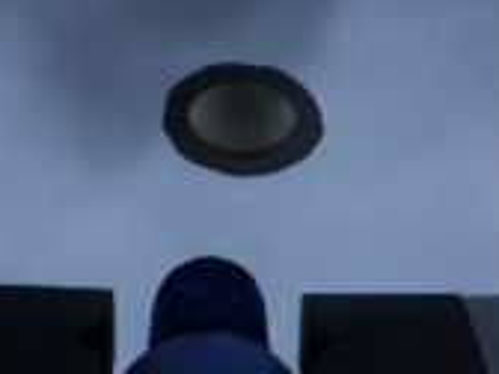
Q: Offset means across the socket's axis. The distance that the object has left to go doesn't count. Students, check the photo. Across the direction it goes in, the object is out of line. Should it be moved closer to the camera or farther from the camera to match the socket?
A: Closer
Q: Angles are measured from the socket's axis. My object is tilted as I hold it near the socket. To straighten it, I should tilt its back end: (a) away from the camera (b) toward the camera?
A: a
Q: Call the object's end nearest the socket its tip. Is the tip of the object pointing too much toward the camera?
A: No
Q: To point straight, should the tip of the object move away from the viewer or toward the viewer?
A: toward
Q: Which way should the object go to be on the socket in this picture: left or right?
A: right
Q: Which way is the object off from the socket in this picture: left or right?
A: left
